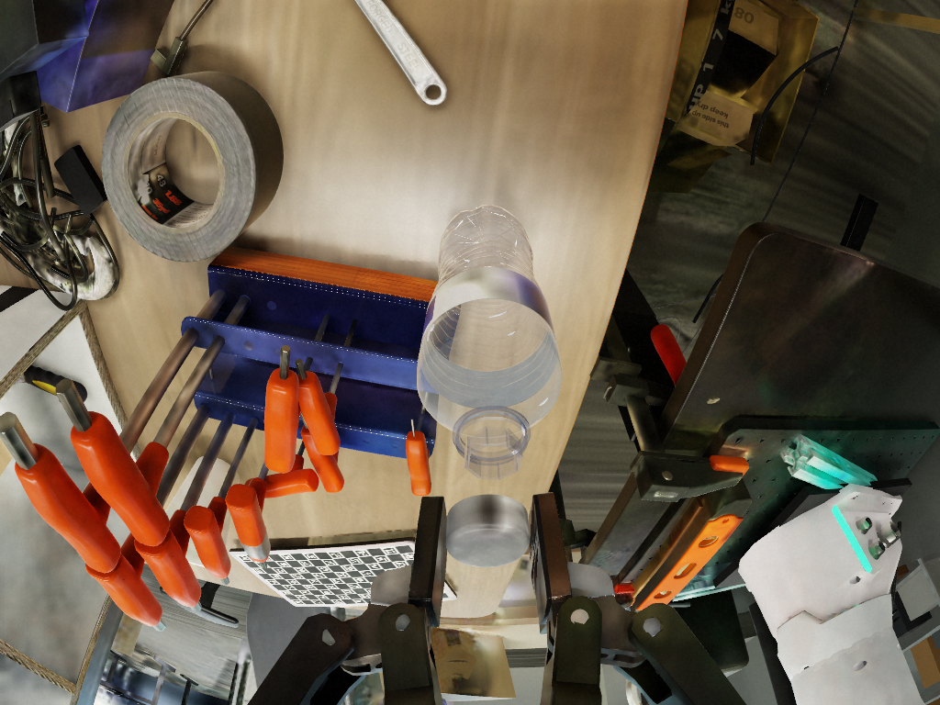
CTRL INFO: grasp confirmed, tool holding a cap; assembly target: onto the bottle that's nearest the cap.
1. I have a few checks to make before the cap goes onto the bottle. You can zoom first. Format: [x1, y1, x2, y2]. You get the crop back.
[400, 410, 600, 610]
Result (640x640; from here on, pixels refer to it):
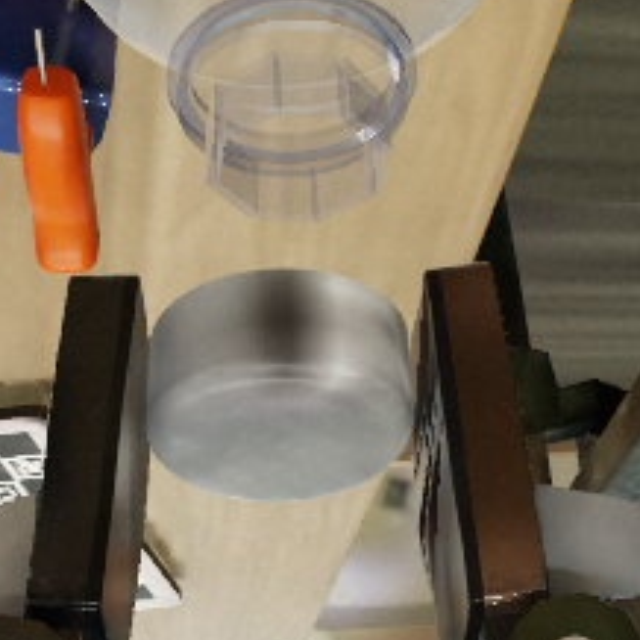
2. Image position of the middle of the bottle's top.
(298, 166)
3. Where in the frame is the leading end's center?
(279, 347)
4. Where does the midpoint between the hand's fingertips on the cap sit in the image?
(276, 317)
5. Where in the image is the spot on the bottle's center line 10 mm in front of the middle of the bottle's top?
(302, 235)
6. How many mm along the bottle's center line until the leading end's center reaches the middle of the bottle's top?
26 mm
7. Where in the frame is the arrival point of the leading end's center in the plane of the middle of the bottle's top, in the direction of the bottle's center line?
(271, 155)
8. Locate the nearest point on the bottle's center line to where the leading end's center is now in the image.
(308, 356)
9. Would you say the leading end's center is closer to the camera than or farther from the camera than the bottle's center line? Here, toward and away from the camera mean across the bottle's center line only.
closer
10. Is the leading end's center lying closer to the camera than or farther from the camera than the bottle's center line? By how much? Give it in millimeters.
2 mm closer
